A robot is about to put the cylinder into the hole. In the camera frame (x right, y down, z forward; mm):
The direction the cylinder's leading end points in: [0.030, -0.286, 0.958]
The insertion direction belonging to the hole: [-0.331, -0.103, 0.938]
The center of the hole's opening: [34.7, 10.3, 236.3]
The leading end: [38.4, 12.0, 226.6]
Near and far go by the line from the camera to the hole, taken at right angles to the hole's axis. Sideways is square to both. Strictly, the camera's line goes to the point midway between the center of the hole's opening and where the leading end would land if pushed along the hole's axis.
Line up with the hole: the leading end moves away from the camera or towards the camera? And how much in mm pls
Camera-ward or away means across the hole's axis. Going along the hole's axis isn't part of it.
0 mm

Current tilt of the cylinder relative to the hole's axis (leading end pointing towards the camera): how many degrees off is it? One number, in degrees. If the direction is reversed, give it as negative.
-17

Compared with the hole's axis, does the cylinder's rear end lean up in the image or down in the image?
Down

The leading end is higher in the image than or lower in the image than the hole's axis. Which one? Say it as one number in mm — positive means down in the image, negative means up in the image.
1
